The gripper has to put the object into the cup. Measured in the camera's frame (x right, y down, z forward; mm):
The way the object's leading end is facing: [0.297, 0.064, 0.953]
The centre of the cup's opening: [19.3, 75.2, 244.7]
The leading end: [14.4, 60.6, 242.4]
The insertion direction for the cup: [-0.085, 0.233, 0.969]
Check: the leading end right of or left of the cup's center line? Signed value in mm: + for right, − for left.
-5.4
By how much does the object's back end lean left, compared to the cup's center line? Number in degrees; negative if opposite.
22
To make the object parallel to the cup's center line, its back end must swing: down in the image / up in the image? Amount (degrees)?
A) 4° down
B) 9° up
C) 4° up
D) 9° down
B
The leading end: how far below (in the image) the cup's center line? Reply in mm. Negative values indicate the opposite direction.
-13.6
